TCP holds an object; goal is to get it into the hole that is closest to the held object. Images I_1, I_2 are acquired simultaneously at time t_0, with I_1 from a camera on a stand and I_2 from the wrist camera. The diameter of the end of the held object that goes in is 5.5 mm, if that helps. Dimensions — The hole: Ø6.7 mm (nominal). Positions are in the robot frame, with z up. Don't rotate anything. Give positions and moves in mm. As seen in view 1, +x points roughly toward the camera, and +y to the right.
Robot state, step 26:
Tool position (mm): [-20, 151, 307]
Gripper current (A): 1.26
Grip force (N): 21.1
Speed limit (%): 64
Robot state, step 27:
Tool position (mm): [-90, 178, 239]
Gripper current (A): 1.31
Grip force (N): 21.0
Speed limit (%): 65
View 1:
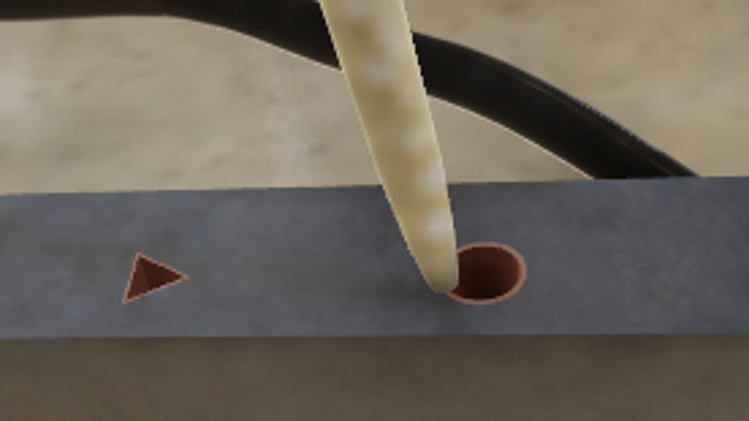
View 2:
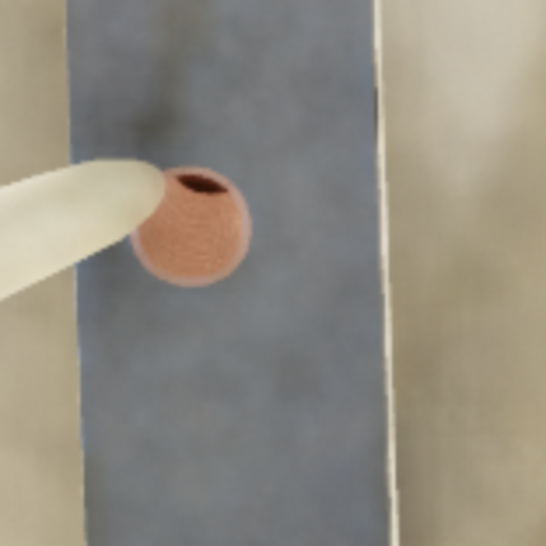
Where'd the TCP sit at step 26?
[-20, 151, 307]
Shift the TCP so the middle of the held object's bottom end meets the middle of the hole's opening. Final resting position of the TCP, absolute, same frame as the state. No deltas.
[-93, 181, 238]
